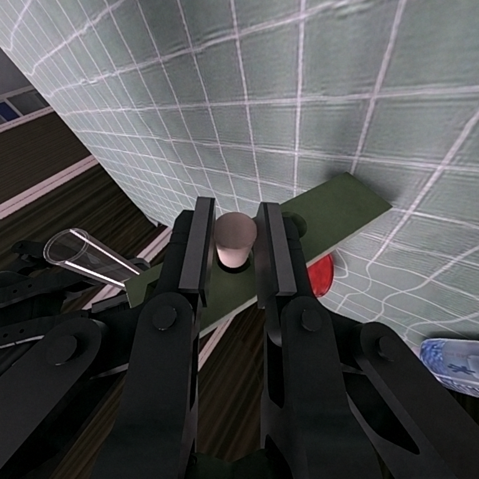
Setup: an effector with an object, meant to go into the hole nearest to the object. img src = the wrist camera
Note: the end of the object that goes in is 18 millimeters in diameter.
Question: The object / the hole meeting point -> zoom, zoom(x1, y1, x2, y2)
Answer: zoom(180, 200, 280, 300)
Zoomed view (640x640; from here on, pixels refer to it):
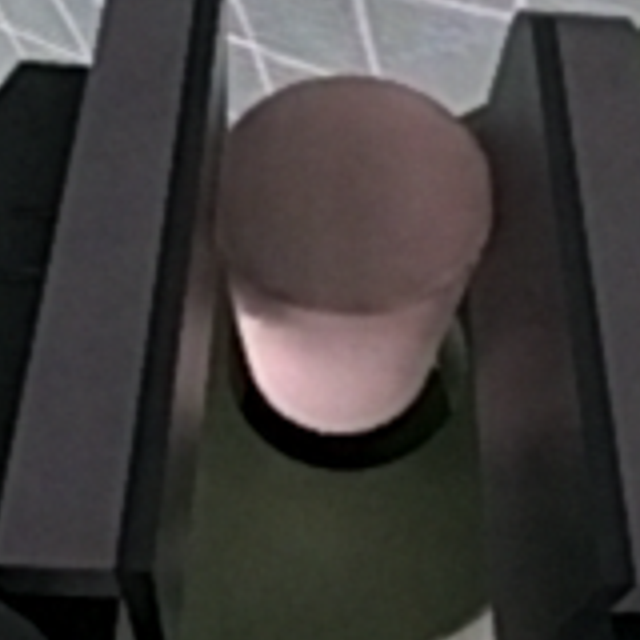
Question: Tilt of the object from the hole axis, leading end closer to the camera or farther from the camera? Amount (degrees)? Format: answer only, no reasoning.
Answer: 0°
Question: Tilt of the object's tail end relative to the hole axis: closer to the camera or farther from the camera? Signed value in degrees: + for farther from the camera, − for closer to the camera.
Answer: 0
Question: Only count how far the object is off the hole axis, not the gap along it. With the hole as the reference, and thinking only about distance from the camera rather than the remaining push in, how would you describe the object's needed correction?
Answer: Further from the camera
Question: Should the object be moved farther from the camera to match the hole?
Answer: Yes
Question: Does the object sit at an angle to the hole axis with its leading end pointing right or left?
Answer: left
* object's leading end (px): (340, 349)
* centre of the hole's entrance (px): (346, 355)
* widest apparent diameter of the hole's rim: 240 px
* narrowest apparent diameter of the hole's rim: 219 px
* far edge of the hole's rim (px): (346, 250)
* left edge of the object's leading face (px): (249, 348)
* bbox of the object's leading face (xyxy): [249, 269, 430, 435]
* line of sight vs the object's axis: 24°
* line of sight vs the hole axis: 24°
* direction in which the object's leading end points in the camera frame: [-0.06, 0.49, 0.87]
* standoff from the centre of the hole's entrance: 5.3 mm
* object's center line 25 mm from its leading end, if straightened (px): (339, 198)
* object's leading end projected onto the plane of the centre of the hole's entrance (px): (340, 373)
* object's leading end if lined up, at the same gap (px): (346, 330)
